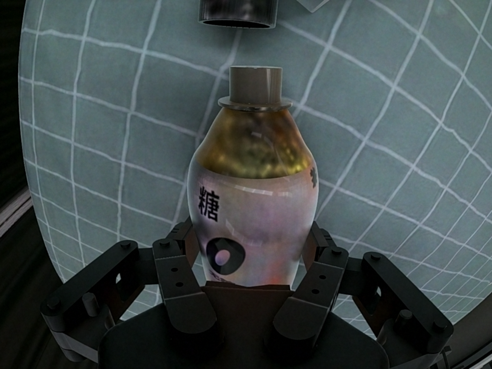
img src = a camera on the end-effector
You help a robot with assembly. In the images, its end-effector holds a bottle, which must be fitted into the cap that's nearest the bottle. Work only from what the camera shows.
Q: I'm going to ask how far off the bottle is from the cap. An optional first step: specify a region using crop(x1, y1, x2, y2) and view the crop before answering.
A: crop(130, 0, 360, 230)
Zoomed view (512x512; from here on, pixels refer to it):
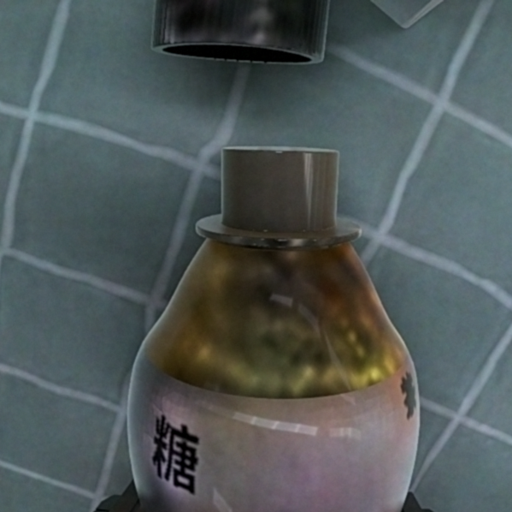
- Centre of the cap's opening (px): [236, 53]
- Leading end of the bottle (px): [280, 147]
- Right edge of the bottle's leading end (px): [338, 150]
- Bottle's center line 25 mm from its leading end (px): [278, 273]
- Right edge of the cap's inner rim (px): [312, 60]
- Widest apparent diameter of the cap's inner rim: 149 px
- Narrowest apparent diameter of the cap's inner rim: 15 px
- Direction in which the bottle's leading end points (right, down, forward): [0.01, -0.87, -0.50]
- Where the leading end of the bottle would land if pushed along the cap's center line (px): [289, 56]
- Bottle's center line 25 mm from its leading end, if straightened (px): [268, 271]

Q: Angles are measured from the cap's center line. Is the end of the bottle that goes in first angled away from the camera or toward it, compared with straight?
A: away

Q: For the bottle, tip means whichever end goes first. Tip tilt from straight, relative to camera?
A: 2° away from the camera.

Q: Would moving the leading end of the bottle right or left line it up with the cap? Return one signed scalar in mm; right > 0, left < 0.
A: -9.6

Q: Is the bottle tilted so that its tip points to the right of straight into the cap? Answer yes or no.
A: no

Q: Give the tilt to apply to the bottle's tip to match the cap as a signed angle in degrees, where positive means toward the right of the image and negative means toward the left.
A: +4°
